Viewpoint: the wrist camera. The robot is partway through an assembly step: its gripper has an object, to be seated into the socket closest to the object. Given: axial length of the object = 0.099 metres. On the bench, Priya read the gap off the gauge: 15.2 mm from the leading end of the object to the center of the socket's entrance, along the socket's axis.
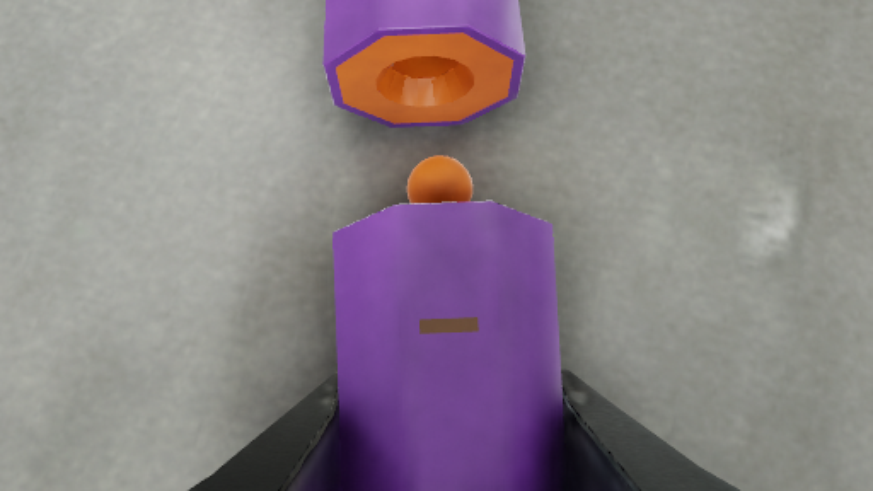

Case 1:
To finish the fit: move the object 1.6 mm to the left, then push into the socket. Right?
Yes. It's already straight, so go ahead.

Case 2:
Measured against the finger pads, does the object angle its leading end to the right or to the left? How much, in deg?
left, 1°

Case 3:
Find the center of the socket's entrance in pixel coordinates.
(425,82)

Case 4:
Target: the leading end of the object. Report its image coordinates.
(438,159)

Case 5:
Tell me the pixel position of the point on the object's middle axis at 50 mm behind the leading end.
(452,464)

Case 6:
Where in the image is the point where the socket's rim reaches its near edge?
(423,56)

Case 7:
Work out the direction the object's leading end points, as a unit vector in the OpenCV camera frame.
[-0.04, -0.94, 0.34]

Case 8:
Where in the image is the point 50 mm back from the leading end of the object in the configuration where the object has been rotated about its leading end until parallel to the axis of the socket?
(453,465)

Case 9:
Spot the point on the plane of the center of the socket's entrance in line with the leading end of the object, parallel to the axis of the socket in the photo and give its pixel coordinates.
(434,79)

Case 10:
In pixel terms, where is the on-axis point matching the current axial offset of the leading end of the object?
(429,161)
